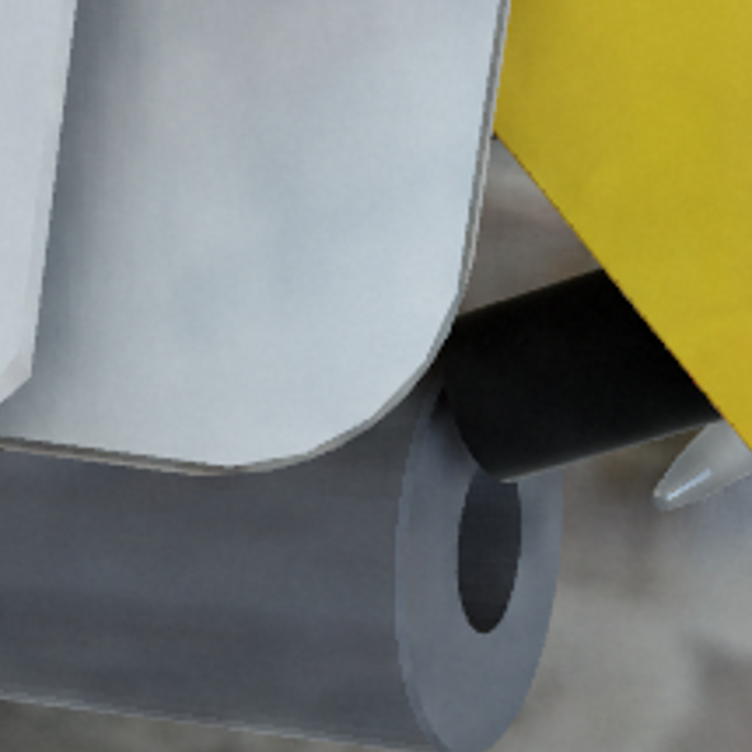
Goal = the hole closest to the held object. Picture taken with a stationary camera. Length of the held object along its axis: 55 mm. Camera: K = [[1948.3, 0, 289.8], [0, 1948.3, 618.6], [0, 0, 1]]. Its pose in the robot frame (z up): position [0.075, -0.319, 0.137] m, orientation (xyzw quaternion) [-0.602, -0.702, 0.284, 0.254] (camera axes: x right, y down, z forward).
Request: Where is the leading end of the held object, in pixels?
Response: [488, 397]
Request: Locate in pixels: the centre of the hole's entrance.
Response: [491, 544]
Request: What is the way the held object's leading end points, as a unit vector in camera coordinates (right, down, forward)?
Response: [-0.81, 0.21, 0.54]
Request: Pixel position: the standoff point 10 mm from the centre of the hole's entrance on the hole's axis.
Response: [639, 555]
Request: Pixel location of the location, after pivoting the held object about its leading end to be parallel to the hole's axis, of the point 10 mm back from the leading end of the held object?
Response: [647, 404]
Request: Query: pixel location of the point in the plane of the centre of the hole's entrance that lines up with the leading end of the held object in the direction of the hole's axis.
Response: [454, 396]
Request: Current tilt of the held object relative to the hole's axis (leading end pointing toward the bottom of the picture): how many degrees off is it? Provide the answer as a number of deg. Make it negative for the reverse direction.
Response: 17
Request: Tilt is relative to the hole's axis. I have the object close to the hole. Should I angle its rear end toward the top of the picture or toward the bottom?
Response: Bottom
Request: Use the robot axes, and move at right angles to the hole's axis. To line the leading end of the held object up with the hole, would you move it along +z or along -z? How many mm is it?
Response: -z, 11.7 mm
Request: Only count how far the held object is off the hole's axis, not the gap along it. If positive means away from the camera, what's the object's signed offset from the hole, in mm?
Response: -7.9 mm
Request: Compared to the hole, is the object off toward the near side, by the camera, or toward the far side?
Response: Toward the near side, 7.9 mm.
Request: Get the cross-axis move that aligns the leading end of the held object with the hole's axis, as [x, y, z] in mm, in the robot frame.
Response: [0.3, 3.3, -11.7]
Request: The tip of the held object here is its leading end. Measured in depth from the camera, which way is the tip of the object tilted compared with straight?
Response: Away from the camera
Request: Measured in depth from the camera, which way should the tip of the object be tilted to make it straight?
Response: Toward the camera
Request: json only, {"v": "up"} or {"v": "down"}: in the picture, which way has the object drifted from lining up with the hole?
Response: {"v": "up"}
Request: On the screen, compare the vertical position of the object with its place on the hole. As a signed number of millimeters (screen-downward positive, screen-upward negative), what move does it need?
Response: +9.2 mm
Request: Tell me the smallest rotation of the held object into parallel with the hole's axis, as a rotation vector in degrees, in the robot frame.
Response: [-17, 6, -6]
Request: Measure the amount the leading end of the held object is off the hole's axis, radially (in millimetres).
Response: 12.2 mm
